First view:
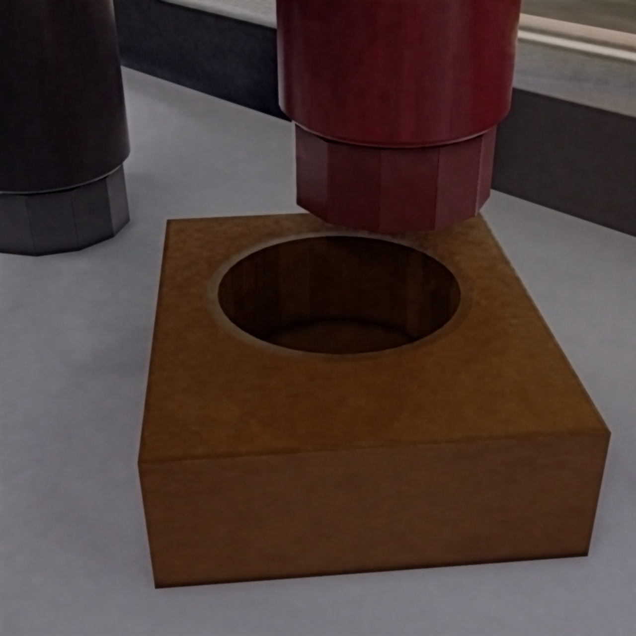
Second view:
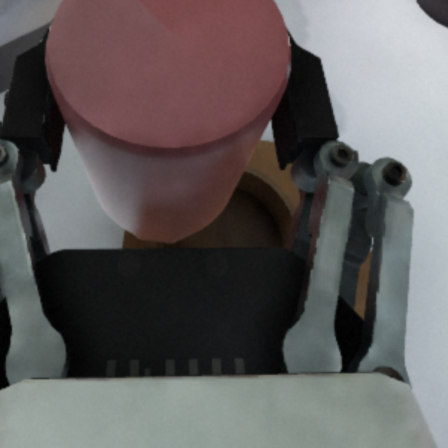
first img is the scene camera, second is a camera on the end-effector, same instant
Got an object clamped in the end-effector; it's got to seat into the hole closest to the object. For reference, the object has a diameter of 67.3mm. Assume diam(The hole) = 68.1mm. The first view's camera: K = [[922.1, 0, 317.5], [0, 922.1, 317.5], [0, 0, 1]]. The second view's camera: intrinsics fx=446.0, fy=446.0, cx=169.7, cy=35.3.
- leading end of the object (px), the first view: x=389, y=190
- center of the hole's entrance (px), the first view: x=338, y=288
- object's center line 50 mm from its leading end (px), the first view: x=396, y=25
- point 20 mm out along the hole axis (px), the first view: x=338, y=223
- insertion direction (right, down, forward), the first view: [0.01, 0.86, 0.51]
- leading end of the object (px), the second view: x=163, y=179
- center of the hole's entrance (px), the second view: x=229, y=234
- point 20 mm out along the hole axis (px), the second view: x=235, y=226
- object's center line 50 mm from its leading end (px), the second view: x=164, y=143
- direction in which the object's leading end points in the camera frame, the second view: [-0.02, 0.57, 0.82]
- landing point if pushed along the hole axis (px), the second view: x=163, y=187
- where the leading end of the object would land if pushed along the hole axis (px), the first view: x=388, y=229

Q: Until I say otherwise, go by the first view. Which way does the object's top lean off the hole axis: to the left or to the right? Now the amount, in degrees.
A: 0°

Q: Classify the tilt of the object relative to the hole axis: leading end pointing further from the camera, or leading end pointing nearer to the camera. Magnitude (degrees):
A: further, 1°

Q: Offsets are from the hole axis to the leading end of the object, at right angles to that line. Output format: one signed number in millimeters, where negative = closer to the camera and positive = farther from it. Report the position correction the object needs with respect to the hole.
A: -39

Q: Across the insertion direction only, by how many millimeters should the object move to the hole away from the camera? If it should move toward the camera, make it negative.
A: -39 mm

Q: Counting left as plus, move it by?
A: 15 mm
